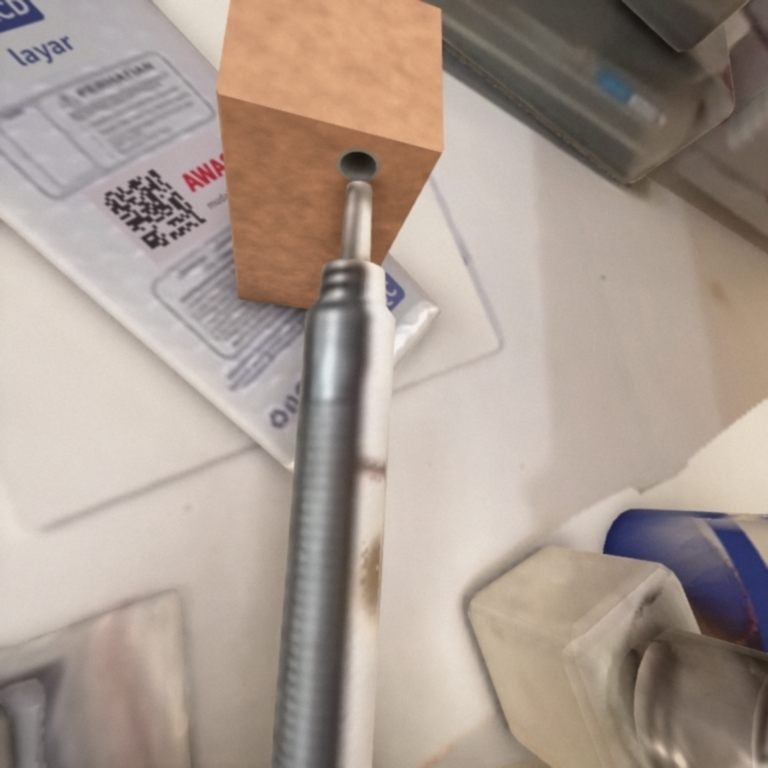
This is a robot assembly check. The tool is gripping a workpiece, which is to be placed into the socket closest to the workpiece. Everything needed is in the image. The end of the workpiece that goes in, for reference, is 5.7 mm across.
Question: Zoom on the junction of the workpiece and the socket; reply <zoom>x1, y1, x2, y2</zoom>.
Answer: <zoom>270, 100, 530, 360</zoom>
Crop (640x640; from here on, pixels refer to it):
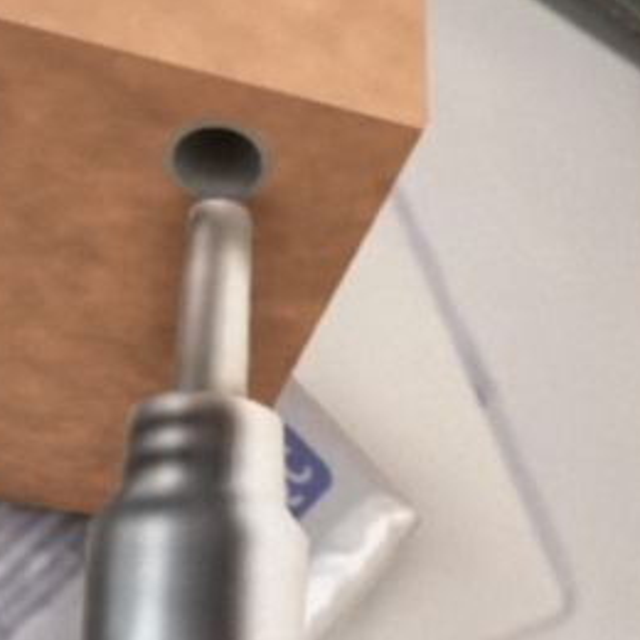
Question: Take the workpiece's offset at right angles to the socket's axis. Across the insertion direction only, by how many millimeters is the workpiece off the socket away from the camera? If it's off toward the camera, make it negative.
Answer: +5 mm
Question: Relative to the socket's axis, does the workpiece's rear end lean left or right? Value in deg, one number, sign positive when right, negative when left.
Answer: -1
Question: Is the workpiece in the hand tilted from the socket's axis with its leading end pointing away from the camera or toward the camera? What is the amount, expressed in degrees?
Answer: 9° toward
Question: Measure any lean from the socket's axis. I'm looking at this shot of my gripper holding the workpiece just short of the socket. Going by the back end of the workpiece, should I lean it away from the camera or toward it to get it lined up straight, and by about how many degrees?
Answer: Toward the camera, 9°
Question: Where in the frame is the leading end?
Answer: (220,217)
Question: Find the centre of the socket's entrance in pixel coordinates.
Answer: (217,162)
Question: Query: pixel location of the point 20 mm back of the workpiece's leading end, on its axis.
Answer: (204,459)
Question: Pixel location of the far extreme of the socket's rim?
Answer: (216,195)
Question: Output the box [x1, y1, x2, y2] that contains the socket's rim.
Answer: [172, 127, 261, 195]
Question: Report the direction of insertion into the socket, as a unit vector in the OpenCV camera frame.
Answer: [0.02, -0.97, 0.25]
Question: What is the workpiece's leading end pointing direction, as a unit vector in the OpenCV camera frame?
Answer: [0.06, -0.99, 0.11]
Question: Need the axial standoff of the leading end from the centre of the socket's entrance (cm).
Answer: 0.1
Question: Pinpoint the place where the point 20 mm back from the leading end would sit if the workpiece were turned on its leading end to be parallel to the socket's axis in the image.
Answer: (211,443)
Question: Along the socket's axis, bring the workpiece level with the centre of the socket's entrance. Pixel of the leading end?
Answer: (221,206)
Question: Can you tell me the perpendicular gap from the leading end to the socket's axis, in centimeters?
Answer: 0.5
